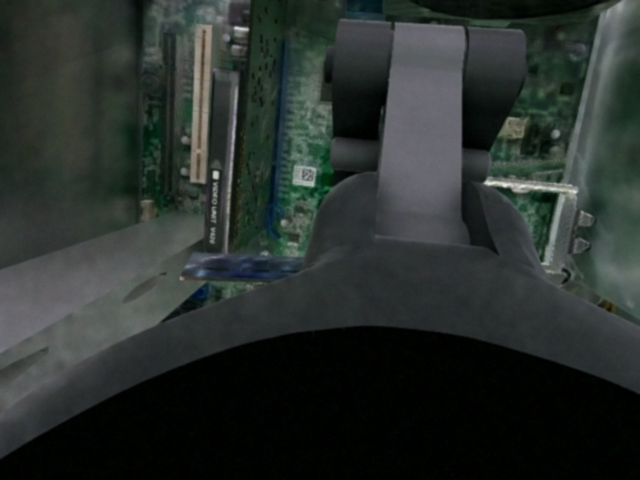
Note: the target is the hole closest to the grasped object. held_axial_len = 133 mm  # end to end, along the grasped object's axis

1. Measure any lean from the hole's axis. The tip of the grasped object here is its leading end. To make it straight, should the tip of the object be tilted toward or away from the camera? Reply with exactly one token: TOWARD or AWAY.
AWAY
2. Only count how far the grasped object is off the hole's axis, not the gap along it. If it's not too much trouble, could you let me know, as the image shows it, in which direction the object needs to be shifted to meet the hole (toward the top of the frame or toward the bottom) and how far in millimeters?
Toward the bottom of the frame, 9.3 mm
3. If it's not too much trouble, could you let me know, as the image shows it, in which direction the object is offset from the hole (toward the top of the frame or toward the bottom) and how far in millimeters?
Toward the top of the frame, 9.3 mm
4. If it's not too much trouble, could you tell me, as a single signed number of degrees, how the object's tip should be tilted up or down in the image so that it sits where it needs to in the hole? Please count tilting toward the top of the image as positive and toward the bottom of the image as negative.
+6°
